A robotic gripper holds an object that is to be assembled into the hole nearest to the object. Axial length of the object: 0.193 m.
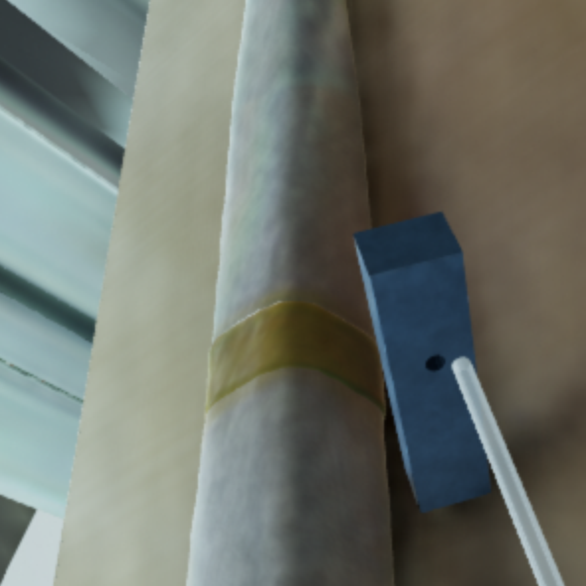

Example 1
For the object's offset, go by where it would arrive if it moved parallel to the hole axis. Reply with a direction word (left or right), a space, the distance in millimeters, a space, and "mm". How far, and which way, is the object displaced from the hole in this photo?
right 7.4 mm
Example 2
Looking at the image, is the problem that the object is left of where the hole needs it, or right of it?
It's right of it.
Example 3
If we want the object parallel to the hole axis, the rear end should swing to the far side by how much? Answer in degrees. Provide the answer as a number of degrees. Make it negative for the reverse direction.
-1
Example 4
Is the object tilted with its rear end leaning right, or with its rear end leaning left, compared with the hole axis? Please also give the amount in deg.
Left, 1 degree
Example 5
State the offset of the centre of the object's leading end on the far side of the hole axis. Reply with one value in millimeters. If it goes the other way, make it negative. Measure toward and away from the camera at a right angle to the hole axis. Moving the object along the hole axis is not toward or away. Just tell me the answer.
-3.6
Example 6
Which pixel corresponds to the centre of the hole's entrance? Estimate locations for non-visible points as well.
(435, 363)
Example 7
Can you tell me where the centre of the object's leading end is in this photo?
(461, 364)
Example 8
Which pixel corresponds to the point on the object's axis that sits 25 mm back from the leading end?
(483, 419)
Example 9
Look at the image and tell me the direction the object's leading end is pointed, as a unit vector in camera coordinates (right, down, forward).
[-0.28, -0.71, 0.65]
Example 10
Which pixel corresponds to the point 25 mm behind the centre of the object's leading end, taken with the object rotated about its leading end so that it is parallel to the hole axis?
(485, 418)
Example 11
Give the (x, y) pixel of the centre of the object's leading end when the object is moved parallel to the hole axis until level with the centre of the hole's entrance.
(453, 346)
